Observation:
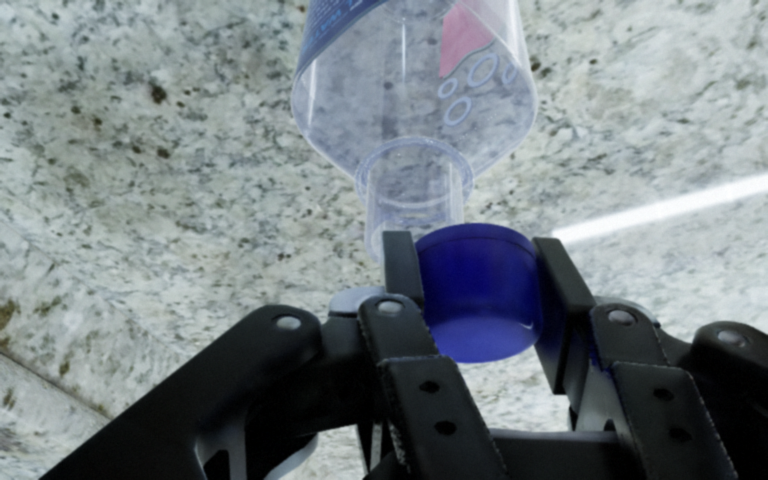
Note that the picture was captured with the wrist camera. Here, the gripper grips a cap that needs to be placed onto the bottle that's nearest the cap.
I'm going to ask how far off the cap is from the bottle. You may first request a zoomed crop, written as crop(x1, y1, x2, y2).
crop(270, 100, 620, 450)
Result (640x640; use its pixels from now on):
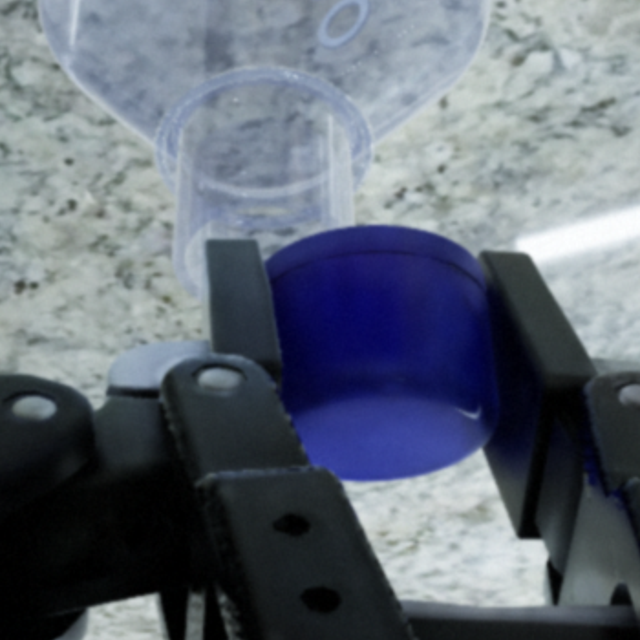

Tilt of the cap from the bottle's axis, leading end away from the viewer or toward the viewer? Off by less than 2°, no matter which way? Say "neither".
toward

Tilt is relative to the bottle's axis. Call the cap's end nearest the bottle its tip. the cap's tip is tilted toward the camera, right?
yes
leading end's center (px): x=365, y=290
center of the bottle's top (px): x=264, y=261
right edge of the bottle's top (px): x=358, y=257
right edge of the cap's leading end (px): x=483, y=284
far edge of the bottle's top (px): x=269, y=319
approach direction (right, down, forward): [0.03, -0.75, 0.66]
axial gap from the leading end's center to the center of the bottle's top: 5 mm
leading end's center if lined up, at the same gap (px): x=264, y=288
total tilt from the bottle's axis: 8°
